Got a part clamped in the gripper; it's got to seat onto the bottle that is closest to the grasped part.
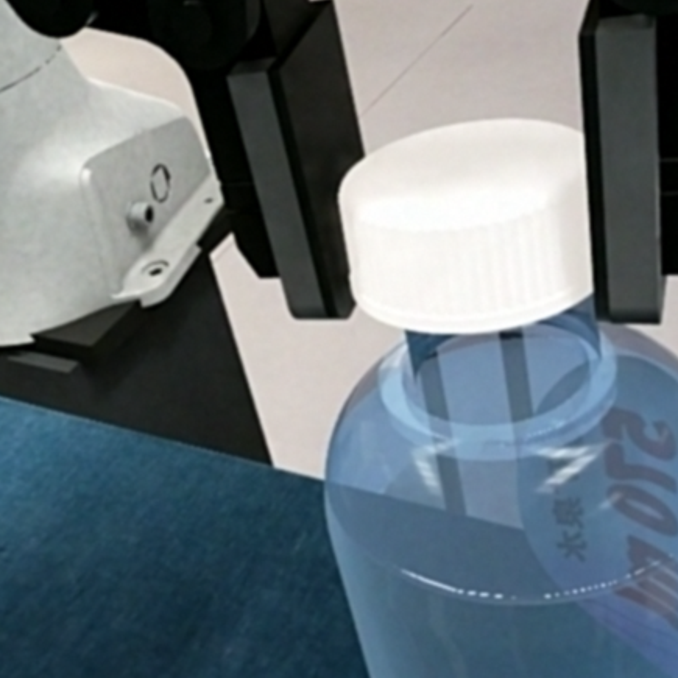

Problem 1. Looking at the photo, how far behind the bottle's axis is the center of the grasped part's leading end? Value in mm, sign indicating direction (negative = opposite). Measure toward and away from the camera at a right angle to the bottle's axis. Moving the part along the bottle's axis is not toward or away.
-2.1
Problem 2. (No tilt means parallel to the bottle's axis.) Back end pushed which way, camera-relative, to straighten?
Toward the camera.
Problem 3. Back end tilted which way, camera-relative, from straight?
Away from the camera.
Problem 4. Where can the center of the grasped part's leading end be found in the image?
[476, 270]
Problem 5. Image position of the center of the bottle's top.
[492, 365]
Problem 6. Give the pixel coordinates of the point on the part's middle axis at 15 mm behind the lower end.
[462, 163]
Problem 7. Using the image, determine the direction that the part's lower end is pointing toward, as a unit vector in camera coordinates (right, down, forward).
[0.27, 0.85, 0.45]
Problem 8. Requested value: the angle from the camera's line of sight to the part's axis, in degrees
62°
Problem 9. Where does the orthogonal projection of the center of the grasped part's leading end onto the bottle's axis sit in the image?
[476, 261]
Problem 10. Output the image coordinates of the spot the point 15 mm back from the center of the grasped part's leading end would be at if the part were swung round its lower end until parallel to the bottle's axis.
[460, 168]
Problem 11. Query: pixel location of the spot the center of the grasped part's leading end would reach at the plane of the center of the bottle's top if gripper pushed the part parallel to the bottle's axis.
[492, 374]
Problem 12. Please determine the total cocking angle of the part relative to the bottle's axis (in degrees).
5°
